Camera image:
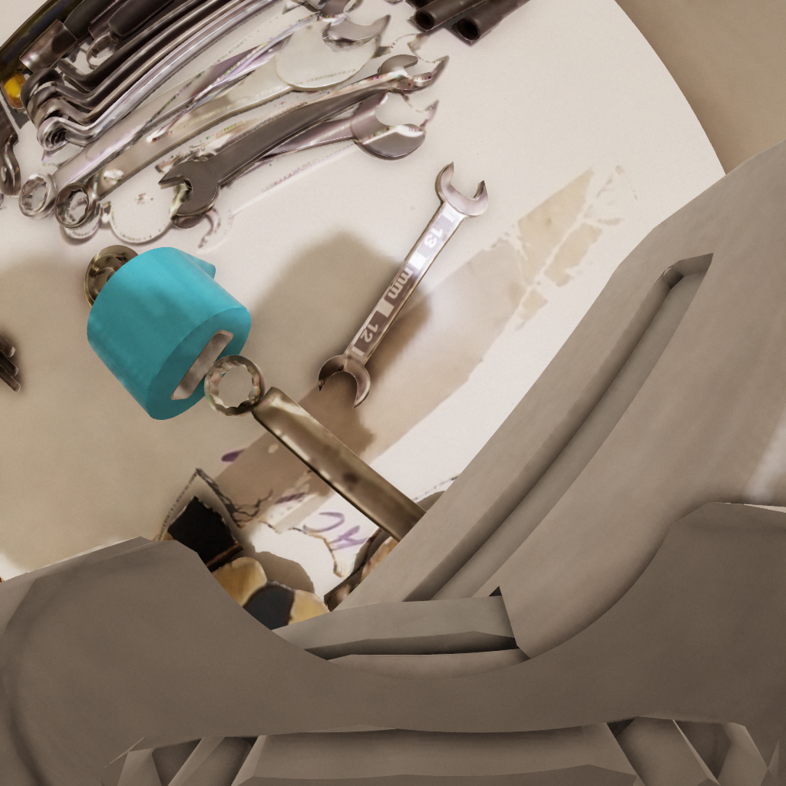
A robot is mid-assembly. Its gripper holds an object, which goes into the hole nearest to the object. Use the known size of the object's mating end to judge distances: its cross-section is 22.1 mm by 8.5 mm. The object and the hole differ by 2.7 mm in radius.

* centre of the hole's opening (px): [202, 365]
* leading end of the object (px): [214, 367]
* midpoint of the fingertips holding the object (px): [434, 540]
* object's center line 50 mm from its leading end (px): [314, 457]
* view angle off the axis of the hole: 67°
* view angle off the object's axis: 64°
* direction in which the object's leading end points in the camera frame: [-0.78, -0.62, 0.06]
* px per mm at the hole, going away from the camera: 1.1
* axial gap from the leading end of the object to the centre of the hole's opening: 0 mm
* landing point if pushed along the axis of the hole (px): [213, 367]
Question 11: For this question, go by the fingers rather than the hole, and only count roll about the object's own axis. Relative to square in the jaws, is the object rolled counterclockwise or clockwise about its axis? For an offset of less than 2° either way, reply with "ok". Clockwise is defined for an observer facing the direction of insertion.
clockwise
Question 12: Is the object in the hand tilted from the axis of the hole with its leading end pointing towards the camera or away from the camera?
away
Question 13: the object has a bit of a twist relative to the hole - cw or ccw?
cw
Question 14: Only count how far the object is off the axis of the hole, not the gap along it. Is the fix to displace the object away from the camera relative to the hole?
No
